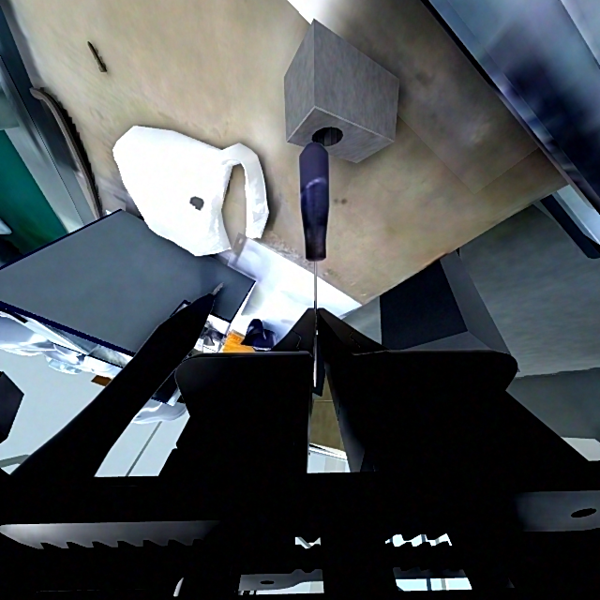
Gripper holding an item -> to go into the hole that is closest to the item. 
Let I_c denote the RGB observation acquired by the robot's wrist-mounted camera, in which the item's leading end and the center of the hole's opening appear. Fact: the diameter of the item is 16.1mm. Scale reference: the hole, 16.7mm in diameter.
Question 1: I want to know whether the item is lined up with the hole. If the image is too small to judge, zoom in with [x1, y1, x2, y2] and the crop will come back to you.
[220, 50, 440, 270]
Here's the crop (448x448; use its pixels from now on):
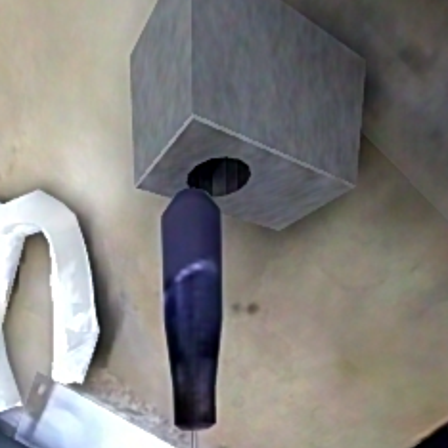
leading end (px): (191, 200)
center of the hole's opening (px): (218, 178)
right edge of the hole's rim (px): (251, 175)
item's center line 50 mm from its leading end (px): (193, 402)
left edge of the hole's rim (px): (186, 182)
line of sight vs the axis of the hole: 62 degrees
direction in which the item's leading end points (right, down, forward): [-0.03, -0.99, -0.16]
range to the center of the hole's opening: 13.1 cm
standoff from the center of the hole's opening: 6.6 mm
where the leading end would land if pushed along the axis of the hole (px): (190, 169)
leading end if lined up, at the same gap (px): (218, 208)
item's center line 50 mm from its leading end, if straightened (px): (192, 403)
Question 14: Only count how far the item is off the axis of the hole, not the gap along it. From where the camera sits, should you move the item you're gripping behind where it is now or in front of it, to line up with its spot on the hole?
Behind
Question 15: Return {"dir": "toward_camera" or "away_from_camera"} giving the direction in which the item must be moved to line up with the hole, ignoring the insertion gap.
{"dir": "away_from_camera"}
